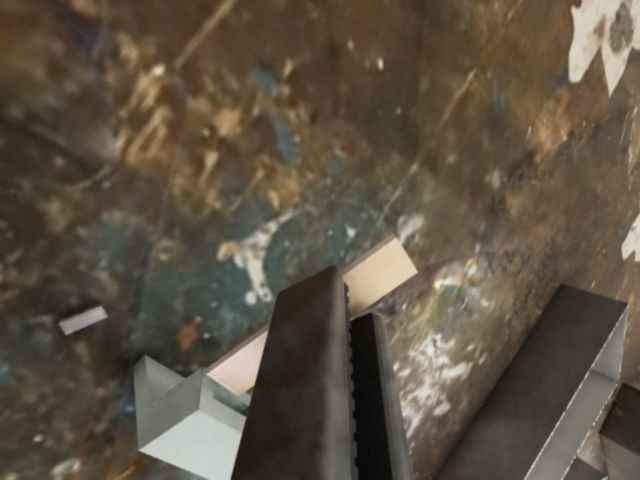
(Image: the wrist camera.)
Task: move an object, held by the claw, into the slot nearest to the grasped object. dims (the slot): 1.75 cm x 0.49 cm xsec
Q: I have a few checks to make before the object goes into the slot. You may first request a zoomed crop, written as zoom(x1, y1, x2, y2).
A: zoom(130, 350, 260, 480)
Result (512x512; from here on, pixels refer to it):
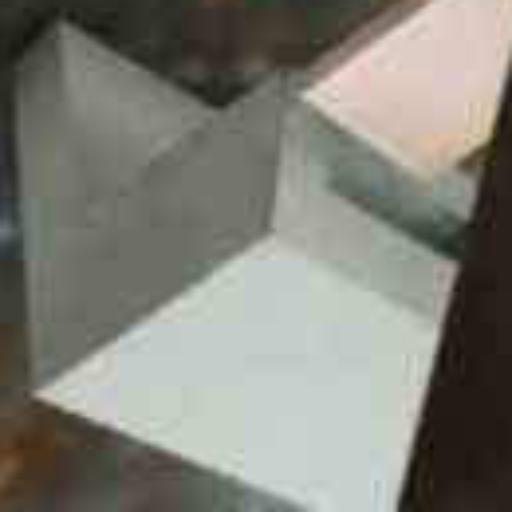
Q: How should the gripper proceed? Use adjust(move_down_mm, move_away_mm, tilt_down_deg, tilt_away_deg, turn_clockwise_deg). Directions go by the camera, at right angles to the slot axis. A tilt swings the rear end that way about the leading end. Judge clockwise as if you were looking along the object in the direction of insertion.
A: adjust(7.1, 4.6, 0, -1, -1)
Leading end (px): x=364, y=128
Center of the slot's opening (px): x=401, y=206
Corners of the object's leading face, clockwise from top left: x=300, y=72, x=426, y=156, x=425, y=182, x=297, y=98
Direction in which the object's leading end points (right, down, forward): [-0.80, 0.59, 0.14]
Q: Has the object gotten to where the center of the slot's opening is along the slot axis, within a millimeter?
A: No
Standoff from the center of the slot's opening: 3.6 mm
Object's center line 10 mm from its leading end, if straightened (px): x=454, y=66
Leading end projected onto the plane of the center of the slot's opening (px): x=332, y=151
